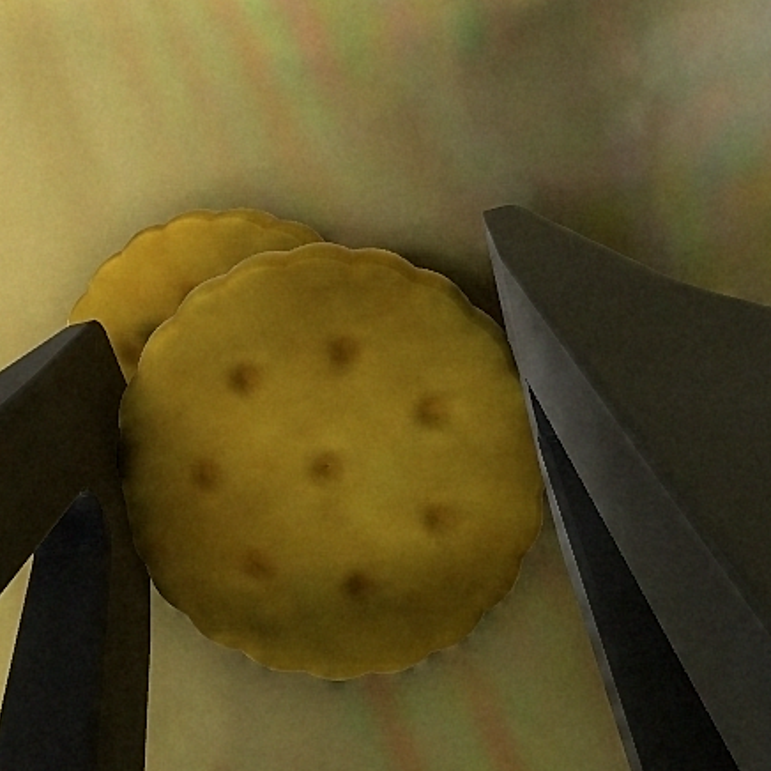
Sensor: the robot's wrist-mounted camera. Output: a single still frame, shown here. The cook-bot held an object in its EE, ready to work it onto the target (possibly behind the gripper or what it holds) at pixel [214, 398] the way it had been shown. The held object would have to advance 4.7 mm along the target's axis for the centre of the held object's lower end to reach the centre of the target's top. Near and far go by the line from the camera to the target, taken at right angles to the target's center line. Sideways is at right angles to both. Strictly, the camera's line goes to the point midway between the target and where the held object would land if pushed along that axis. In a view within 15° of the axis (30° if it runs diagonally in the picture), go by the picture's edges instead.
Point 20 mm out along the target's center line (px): (110, 446)

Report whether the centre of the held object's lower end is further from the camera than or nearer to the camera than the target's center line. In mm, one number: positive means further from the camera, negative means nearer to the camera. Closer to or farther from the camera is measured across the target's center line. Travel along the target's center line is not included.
-9
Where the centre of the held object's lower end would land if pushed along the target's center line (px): (346, 435)

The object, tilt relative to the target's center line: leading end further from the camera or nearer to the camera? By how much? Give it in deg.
10.2° further
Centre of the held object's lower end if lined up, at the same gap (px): (193, 408)
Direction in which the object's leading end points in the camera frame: [0.09, -0.03, 1.00]
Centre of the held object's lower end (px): (330, 447)

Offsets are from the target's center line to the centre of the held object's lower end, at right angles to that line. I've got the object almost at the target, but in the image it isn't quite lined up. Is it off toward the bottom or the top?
bottom

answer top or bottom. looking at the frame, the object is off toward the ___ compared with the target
bottom

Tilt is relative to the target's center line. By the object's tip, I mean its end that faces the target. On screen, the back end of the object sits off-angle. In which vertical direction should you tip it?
Up
